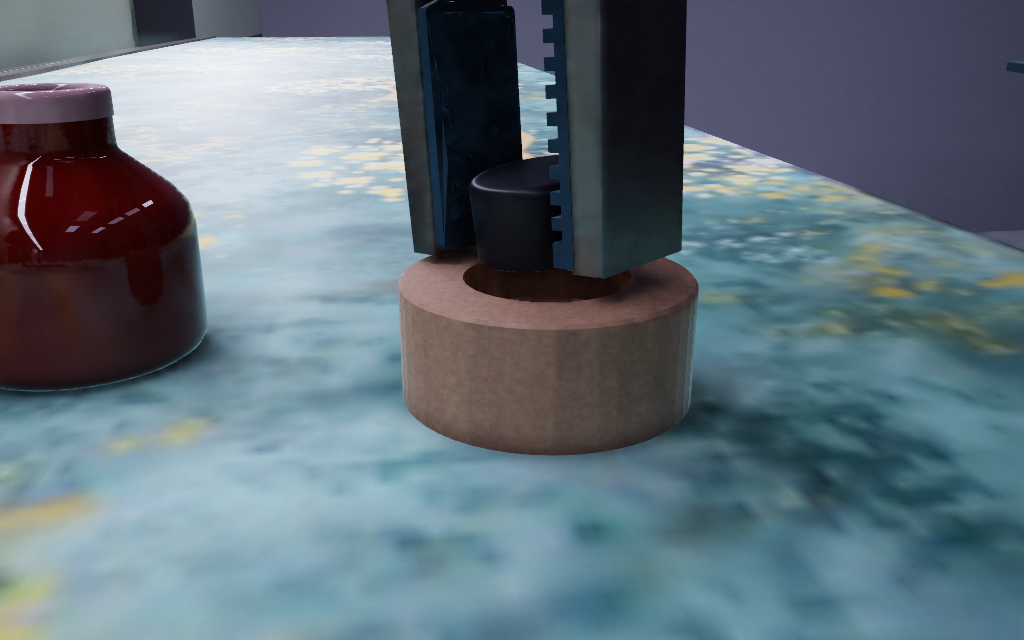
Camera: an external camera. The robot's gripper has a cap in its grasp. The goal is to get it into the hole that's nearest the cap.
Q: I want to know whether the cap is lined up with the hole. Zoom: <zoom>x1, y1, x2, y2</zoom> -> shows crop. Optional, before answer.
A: <zoom>310, 50, 650, 390</zoom>
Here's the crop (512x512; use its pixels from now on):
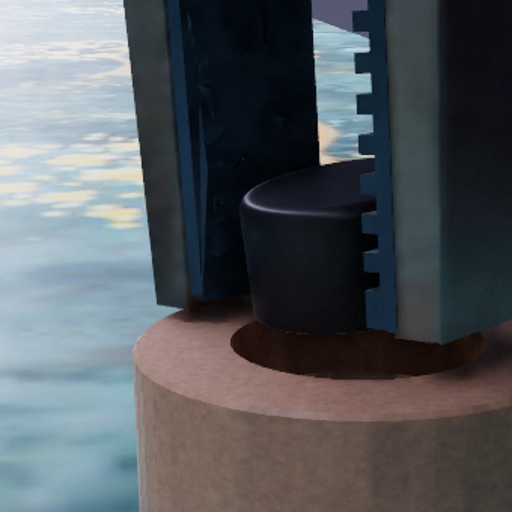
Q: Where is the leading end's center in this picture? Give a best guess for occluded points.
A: (362, 296)
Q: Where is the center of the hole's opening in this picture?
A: (357, 340)
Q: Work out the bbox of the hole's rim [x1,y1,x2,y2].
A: [230, 307, 485, 379]
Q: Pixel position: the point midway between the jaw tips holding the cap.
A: (351, 295)
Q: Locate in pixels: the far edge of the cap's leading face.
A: (361, 265)
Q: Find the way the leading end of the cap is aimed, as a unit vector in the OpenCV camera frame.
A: [0.15, 0.92, 0.37]
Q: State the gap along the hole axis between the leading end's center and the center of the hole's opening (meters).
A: 0.0031
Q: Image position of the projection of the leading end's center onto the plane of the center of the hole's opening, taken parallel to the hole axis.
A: (361, 322)
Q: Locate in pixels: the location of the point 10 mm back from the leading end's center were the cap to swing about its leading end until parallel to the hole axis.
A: (363, 213)
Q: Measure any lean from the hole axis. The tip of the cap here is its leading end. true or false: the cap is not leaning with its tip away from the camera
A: false
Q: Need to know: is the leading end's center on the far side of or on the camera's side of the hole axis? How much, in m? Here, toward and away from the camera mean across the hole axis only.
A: 0.0075 m to the far side
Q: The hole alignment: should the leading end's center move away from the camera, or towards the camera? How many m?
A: 0.0075 m towards
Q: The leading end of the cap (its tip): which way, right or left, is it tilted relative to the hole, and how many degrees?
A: Right, 9°
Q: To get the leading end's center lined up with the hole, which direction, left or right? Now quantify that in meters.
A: 0.0005 m left
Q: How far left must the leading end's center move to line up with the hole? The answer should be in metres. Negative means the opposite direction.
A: 0.0005
